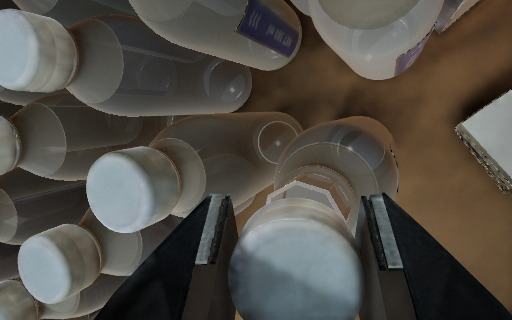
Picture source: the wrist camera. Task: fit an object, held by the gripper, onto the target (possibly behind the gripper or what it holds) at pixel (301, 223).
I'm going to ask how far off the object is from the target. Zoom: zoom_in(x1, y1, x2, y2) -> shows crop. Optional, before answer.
zoom_in(170, 130, 360, 320)
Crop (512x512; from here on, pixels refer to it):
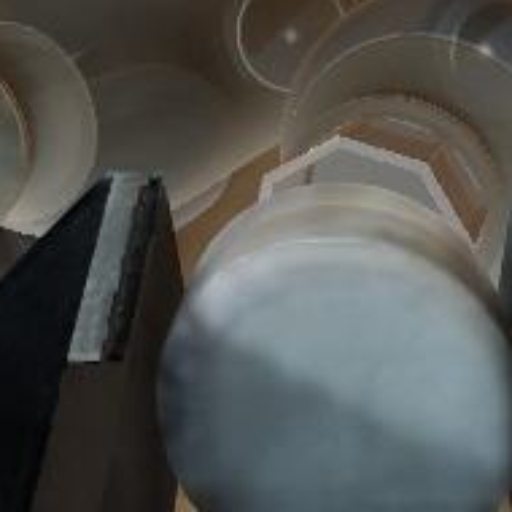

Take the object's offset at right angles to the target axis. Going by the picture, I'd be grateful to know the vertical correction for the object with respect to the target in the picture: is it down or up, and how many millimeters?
Up, 4.4 mm

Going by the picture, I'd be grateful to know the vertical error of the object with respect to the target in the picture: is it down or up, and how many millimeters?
Down, 4.4 mm

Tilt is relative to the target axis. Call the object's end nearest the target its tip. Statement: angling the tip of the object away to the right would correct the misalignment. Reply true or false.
true
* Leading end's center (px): (339, 334)
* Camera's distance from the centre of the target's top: 11.0 cm
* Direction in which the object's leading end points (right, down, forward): [0.13, -0.14, 0.98]
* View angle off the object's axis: 23 degrees

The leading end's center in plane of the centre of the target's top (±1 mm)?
No
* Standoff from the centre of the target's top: 13.0 mm
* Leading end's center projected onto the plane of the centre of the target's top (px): (368, 290)
